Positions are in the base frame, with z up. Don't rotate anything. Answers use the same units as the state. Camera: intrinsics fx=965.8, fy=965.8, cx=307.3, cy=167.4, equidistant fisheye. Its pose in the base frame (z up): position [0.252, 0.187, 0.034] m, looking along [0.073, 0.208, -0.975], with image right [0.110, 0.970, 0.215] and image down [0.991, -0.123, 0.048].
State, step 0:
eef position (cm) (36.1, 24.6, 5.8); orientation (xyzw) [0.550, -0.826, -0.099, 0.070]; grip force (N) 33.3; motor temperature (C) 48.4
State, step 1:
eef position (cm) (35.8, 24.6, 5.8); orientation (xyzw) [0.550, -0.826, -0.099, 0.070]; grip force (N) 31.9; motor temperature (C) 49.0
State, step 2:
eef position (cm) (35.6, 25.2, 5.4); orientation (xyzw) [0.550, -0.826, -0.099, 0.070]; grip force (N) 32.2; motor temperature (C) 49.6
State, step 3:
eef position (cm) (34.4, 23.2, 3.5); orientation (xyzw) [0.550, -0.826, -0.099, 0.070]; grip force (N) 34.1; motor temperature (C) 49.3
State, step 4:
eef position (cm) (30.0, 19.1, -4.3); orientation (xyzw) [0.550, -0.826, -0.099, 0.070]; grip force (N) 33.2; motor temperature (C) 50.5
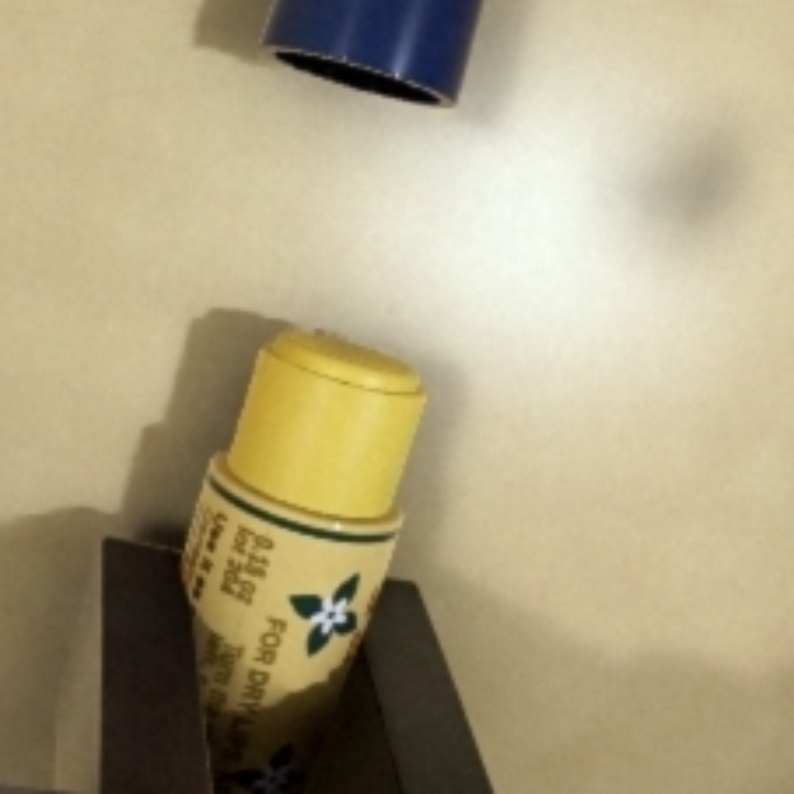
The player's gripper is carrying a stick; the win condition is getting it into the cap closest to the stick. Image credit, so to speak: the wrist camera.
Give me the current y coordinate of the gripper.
19.1
